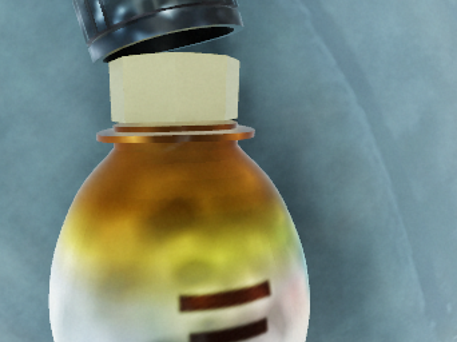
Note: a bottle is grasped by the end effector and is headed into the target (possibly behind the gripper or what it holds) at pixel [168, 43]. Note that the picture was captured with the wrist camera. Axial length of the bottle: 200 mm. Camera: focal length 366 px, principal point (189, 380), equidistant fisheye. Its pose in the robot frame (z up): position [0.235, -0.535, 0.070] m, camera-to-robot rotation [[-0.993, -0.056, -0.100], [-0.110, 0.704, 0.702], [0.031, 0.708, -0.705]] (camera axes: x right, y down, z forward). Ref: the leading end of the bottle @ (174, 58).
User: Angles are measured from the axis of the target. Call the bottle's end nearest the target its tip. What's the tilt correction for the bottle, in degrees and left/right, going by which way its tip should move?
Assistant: 14° left
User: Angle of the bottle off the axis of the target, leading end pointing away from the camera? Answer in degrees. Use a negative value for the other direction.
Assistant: 1
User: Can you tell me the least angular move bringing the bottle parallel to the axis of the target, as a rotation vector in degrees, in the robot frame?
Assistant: [0, 0, 14]
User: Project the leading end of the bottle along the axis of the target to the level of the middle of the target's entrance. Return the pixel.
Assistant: (169, 41)
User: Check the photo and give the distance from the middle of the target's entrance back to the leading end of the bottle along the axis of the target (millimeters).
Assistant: 3.8 mm
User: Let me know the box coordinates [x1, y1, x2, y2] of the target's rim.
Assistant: [103, 26, 234, 62]
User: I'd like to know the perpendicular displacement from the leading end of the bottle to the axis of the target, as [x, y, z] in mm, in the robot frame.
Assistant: [0.3, 0.1, -2.3]
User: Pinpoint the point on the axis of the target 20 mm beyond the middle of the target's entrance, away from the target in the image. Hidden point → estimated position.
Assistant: (192, 128)
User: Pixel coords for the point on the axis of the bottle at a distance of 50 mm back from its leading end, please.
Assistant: (178, 271)
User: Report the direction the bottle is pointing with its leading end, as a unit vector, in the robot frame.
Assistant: [0.11, -0.99, -0.01]
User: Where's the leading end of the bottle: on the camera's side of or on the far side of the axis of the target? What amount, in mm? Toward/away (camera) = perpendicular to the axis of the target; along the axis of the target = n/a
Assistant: camera's side, 2.2 mm
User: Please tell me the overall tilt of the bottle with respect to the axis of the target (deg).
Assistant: 14°
